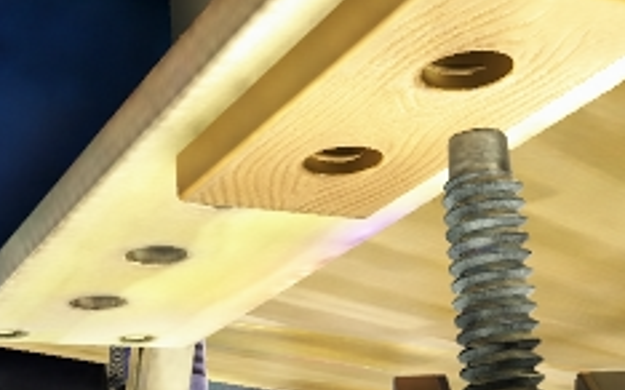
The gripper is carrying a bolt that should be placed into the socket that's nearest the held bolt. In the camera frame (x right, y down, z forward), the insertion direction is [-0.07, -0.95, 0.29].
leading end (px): (476, 136)
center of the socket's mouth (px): (467, 72)
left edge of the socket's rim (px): (420, 79)
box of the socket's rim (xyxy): [420, 51, 514, 91]
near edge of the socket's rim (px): (464, 52)
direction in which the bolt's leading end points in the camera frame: [-0.06, -0.96, 0.26]
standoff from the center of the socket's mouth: 11 mm
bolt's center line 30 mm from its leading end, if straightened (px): (503, 343)
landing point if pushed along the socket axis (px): (467, 66)
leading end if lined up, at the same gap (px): (476, 141)
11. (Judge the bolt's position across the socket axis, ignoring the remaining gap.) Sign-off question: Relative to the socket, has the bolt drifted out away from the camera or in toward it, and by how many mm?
In toward the camera, 2 mm
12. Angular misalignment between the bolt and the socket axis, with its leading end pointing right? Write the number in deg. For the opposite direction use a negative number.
1
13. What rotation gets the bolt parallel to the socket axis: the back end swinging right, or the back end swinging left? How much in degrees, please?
right, 1°
